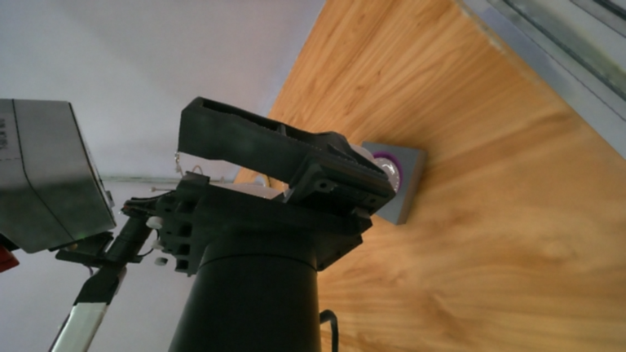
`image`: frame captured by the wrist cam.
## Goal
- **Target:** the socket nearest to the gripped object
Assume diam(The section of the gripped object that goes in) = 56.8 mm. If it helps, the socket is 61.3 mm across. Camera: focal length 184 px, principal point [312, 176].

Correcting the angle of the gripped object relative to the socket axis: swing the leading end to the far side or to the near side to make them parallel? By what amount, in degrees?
far side, 2 degrees

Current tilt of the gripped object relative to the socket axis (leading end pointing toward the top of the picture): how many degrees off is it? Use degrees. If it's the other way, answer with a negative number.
-3

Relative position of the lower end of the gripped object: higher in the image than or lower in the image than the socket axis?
lower

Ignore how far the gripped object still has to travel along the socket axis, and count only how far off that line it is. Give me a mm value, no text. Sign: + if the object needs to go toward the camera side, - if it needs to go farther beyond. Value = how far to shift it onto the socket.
-12.3

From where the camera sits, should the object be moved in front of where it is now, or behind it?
behind
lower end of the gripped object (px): [378, 181]
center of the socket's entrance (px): [378, 176]
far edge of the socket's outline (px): [360, 175]
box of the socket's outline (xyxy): [360, 153, 400, 199]
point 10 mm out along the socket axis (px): [373, 176]
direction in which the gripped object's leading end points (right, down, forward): [0.84, 0.11, 0.54]
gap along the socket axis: 15.2 mm
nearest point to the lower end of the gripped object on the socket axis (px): [370, 175]
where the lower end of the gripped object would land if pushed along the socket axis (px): [386, 181]
